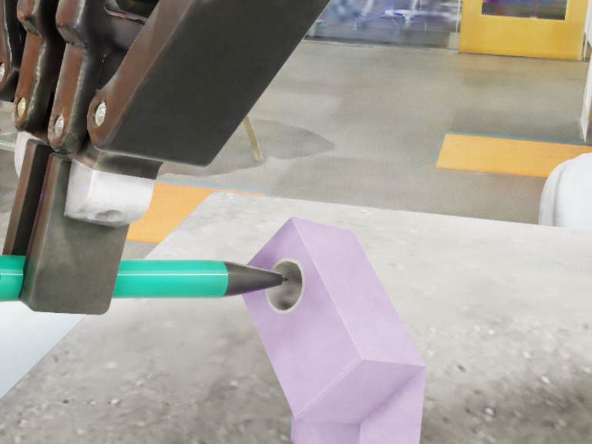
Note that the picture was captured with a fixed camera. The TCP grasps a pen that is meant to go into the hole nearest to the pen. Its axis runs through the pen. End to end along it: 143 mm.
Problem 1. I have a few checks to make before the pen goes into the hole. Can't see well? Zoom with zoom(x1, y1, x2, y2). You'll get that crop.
zoom(170, 210, 340, 380)
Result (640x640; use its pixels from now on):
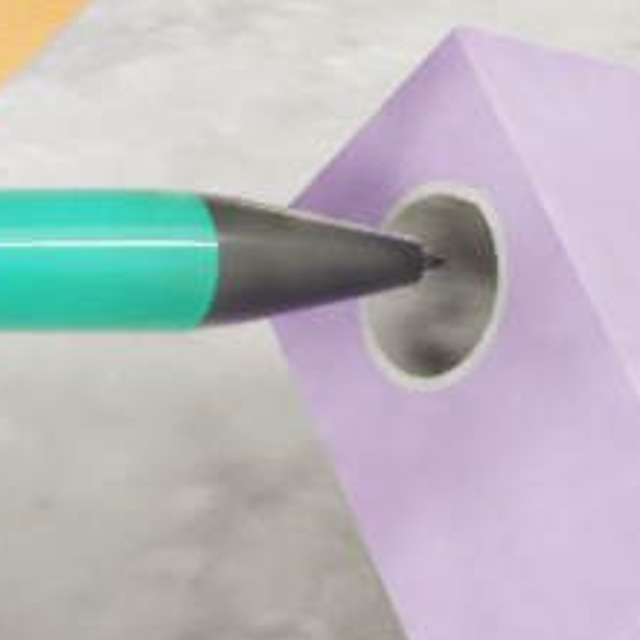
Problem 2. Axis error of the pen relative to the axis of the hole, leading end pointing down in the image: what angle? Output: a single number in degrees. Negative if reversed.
-8
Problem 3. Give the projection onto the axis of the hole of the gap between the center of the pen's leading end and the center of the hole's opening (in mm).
1.7
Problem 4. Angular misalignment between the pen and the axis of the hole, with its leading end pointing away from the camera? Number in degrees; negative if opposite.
-7
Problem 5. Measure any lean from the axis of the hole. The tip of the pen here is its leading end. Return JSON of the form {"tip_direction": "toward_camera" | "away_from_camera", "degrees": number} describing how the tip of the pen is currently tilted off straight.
{"tip_direction": "toward_camera", "degrees": 7}
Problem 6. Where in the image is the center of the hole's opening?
(433, 283)
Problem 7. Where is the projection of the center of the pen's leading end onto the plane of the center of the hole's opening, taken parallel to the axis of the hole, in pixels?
(455, 264)
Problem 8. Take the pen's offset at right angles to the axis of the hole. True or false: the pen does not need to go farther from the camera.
False
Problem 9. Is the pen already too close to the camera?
Yes
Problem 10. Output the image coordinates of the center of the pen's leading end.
(440, 261)
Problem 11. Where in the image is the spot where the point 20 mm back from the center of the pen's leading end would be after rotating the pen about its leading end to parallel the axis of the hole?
(249, 226)
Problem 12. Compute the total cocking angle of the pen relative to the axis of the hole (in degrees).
11
